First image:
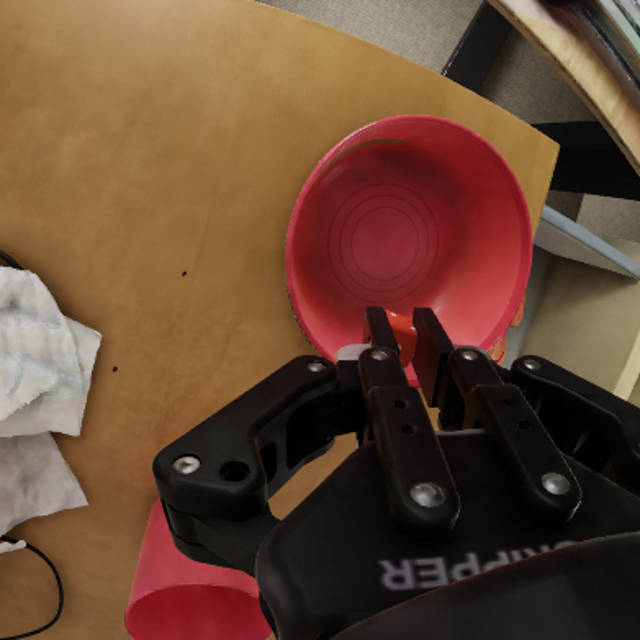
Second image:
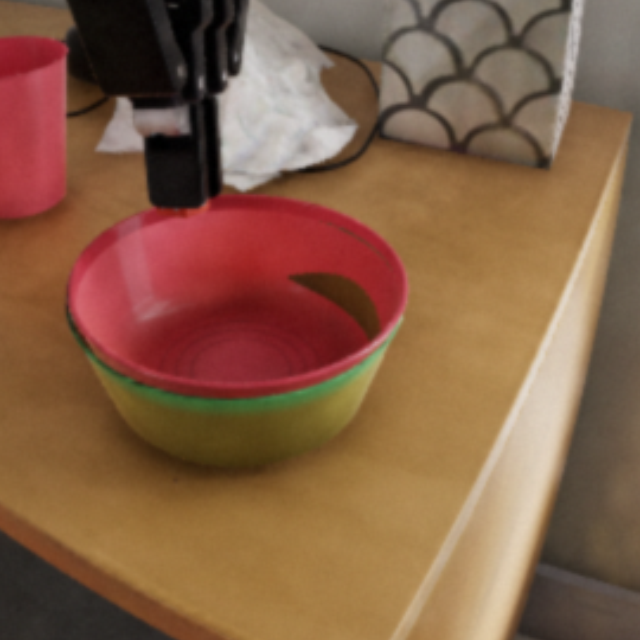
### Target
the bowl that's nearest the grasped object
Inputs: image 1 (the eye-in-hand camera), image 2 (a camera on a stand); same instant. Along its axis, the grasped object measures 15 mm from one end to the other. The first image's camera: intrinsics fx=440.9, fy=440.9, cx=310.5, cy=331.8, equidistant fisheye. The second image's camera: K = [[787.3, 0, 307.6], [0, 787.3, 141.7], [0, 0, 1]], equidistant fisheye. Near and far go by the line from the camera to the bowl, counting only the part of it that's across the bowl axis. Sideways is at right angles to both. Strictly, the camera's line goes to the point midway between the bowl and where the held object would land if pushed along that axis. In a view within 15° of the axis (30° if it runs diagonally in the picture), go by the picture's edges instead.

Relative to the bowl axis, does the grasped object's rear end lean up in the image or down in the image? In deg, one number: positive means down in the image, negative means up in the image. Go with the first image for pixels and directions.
12

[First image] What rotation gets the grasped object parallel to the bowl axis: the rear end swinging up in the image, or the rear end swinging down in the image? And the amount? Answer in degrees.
12° up

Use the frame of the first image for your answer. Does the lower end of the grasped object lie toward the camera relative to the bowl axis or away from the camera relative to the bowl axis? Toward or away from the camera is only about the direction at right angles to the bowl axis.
Toward

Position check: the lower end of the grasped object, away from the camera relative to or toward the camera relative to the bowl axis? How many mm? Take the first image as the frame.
4 mm toward

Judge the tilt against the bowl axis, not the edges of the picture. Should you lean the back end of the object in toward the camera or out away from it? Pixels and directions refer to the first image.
away

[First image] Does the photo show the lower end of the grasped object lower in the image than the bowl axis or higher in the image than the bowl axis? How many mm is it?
33 mm lower

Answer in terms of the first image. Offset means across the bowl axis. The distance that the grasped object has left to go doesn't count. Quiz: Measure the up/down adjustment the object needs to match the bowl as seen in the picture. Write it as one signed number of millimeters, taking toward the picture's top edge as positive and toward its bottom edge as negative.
+33 mm
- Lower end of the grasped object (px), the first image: [391, 329]
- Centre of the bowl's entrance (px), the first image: [426, 258]
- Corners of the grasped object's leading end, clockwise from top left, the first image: [382, 307], [416, 320], [400, 351], [367, 339]
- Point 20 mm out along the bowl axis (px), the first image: [450, 268]
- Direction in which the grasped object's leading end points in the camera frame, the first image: [0.01, -0.43, 0.90]
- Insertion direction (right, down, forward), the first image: [-0.23, -0.32, 0.92]
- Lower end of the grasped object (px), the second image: [183, 212]
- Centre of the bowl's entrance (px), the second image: [237, 274]
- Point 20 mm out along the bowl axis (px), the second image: [235, 226]
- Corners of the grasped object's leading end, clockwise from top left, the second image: [155, 215], [181, 206], [211, 210], [185, 219]
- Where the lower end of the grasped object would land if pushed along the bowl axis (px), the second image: [185, 237]
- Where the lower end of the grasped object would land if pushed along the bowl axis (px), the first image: [381, 321]
